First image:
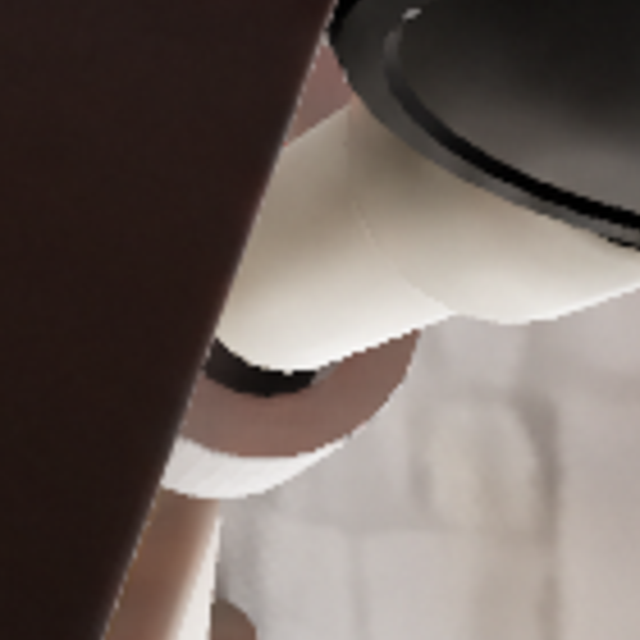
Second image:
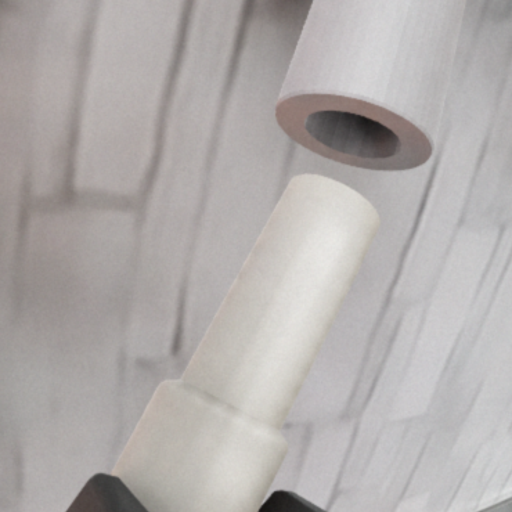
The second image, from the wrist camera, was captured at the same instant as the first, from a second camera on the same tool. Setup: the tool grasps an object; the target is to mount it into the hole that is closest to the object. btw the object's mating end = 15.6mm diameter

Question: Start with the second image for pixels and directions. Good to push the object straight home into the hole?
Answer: Not yet. Swing the object's tail end 11° right and 5° away from the camera, pivoting on its leading end. Then guide it straight in.
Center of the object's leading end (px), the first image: (284, 270)
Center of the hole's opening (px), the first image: (267, 297)
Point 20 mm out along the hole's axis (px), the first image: (304, 247)
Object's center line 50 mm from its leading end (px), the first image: (597, 105)
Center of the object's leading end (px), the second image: (336, 201)
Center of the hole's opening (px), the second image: (352, 135)
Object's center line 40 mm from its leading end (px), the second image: (216, 432)
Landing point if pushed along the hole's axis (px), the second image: (354, 136)
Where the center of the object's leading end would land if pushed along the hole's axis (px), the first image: (263, 297)
